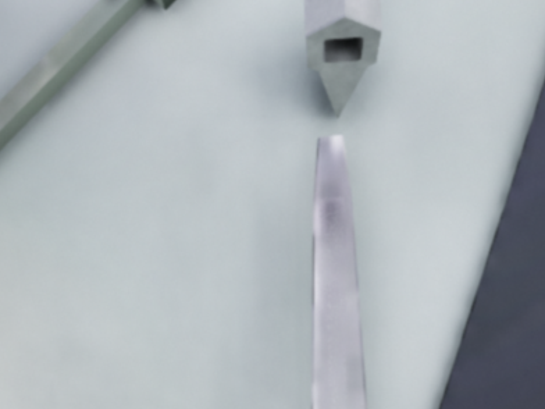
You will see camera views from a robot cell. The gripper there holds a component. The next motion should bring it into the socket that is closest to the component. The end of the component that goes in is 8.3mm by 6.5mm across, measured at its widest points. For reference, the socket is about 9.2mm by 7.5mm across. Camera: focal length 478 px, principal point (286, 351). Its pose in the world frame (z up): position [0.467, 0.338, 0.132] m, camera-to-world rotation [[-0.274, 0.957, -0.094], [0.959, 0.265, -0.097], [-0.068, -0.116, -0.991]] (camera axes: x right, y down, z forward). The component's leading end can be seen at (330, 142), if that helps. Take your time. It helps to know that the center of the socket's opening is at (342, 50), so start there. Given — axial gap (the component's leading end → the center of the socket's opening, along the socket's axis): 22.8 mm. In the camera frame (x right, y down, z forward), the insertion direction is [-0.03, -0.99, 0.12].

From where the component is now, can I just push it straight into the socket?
No. Tilt the component's tail end 5° away from the camera, pivoting on its leading end. Roll it 4° clockwise, as seen from its tail end. Move the component 4 mm right. Then push it straight in.
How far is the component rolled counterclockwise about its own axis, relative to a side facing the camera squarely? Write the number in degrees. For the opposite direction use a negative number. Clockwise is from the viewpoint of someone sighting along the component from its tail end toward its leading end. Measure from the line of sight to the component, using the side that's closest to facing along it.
1
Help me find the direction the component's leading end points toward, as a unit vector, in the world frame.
[-0.95, -0.29, -0.09]
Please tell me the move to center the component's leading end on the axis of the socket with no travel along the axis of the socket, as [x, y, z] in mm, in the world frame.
[-1.1, 3.4, 0.2]
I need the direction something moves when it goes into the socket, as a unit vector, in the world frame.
[-0.95, -0.30, 0.00]
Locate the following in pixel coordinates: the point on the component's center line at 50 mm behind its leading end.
(337, 353)
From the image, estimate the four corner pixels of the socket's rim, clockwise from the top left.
(323, 39), (363, 36), (360, 60), (322, 63)
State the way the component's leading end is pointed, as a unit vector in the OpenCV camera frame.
[-0.01, -0.98, 0.21]
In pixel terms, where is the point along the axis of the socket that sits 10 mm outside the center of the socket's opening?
(344, 89)
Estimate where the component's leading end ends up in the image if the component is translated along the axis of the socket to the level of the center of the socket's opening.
(327, 52)
